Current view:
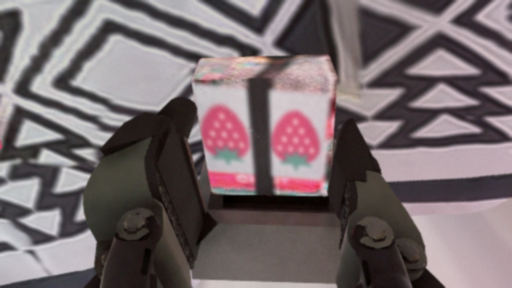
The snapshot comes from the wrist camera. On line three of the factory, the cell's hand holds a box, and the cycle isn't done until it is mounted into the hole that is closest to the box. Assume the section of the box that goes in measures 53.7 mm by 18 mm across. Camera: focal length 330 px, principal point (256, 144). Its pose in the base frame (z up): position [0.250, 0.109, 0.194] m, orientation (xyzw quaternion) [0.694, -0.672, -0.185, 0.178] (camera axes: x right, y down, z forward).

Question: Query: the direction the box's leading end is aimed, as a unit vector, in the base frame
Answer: [-0.99, -0.02, -0.14]

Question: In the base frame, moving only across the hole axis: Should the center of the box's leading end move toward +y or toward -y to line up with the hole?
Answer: -y

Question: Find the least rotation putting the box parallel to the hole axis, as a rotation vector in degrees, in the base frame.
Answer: [0, 8, -1]

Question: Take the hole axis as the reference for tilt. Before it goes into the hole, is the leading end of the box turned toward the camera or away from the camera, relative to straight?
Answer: away

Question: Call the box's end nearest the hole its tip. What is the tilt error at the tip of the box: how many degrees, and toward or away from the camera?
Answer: 8.3° away from the camera

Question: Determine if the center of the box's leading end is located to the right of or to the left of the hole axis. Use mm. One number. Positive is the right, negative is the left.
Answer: -4.2

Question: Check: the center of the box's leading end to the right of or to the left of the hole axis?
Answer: Left

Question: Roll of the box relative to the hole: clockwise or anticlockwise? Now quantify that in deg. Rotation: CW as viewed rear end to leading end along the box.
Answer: 0.0°

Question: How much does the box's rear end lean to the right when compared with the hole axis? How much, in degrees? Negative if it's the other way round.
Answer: -0.5

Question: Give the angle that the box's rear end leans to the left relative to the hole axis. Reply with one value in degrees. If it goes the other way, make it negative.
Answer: 0.5

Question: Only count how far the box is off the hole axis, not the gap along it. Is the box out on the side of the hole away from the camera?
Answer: Yes
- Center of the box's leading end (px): (270, 181)
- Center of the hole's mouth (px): (278, 195)
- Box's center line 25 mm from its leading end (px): (271, 139)
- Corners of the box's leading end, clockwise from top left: (216, 168), (323, 169), (329, 197), (211, 194)
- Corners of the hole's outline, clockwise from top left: (222, 182), (331, 185), (339, 211), (218, 207)
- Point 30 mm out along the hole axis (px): (282, 140)
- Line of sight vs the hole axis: 51.5°
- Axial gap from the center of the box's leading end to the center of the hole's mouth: 6.7 mm
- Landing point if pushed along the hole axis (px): (269, 193)
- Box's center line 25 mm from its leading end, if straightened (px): (272, 135)
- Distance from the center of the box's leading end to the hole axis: 4.5 mm
